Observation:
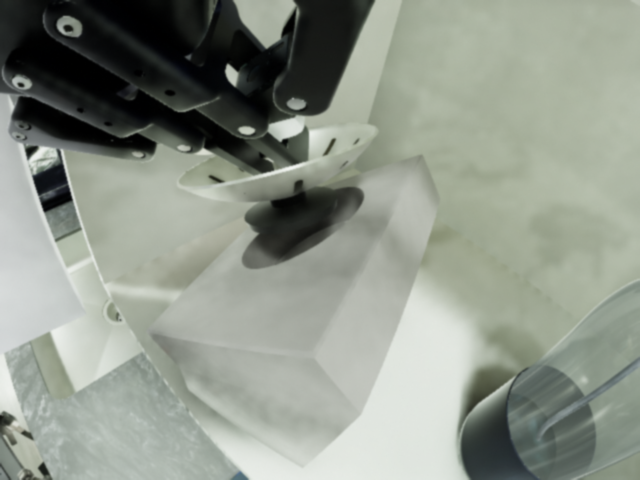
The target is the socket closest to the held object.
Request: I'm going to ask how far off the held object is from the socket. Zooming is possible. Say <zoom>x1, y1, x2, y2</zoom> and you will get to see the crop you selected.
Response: <zoom>140, 100, 380, 340</zoom>
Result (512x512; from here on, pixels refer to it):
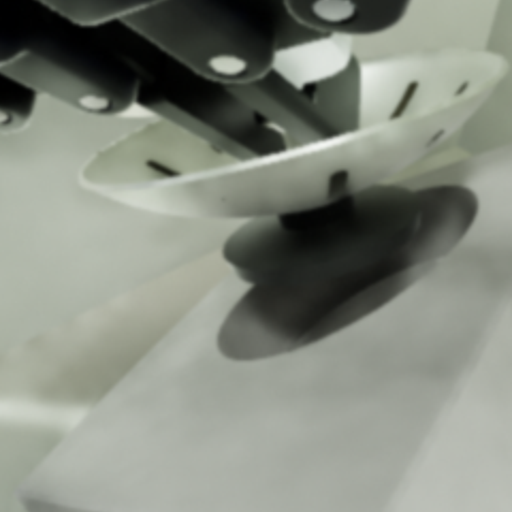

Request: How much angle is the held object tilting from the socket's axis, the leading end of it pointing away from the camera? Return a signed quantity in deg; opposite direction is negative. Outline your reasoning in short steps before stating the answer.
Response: If it were straight, the held object would be seen about 75° from end-on
It's seen about 69° from end-on
Its back end leans 75 - 69 = 6° closer to the camera, so its leading end points farther from the camera
Answer: 6

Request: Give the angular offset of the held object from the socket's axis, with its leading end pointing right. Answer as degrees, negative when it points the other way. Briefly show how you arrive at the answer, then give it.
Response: Leading end at (325, 239)
20 mm back along its center line: (300, 148)
If it were straight, that would be at (275, 156)
The difference has a component of 25.8 px right
At about 5.05 px/mm, that's 25.8 / 5.05 = 5.1 mm
Its back end leans asin(5.1 / 20) = 15° that way, so its leading end points left
Answer: -15

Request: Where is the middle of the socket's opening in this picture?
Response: (342, 264)

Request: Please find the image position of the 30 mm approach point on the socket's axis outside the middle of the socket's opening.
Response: (268, 142)

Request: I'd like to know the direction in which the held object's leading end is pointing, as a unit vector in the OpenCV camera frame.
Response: [0.21, 0.87, 0.45]

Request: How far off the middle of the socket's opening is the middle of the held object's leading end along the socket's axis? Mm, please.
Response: 6.9 mm

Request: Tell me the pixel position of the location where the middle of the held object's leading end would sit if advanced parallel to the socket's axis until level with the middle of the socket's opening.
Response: (341, 266)

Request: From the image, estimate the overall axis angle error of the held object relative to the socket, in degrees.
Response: 16 degrees
